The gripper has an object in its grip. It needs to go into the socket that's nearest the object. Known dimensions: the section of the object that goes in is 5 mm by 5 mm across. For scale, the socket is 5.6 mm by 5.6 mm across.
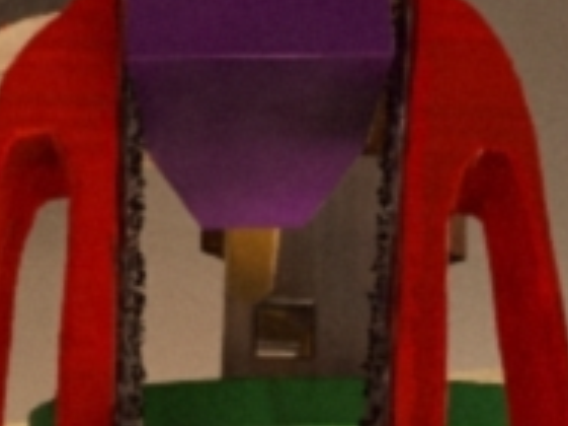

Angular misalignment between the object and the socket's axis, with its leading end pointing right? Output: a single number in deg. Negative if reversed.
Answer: 1
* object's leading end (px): (248, 282)
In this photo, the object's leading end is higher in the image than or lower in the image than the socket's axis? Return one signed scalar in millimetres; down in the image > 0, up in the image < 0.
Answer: -5
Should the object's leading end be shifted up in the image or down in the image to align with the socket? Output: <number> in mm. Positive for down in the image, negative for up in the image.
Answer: 5
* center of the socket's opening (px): (283, 329)
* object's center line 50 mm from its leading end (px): (254, 136)
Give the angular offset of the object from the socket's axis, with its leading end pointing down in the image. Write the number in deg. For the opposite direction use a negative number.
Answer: 0
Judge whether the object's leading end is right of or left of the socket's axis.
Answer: left
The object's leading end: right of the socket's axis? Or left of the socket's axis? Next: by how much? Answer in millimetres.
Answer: left, 4 mm
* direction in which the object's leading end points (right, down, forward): [-0.05, 0.28, 0.96]
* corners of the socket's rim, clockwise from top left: (257, 301), (311, 303), (310, 357), (255, 355)
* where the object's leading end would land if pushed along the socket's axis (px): (248, 283)
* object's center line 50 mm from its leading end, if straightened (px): (266, 140)
